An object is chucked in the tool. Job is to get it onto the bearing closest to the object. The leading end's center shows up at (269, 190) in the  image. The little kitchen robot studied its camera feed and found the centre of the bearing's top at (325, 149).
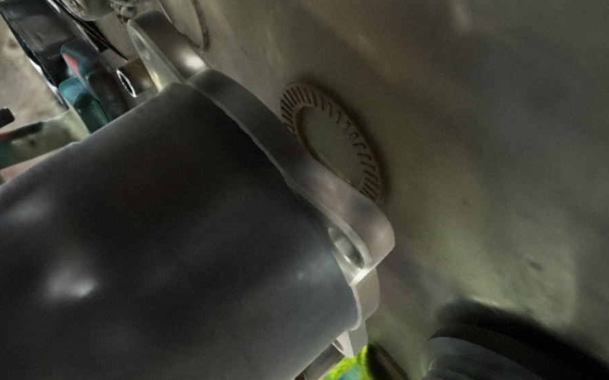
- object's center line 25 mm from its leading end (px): (220, 228)
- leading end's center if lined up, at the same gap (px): (267, 191)
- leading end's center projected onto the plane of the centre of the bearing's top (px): (327, 148)
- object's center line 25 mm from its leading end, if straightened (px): (219, 227)

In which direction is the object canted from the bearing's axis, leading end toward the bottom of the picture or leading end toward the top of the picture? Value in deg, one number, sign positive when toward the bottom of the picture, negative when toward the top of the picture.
-1.1

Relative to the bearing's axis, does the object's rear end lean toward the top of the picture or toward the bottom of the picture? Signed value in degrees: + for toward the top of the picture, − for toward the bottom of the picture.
-1.1

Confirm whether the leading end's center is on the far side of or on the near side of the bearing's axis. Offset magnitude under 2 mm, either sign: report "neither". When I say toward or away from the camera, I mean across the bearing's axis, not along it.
near side

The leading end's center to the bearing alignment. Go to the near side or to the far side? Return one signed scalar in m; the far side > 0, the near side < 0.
0.0030
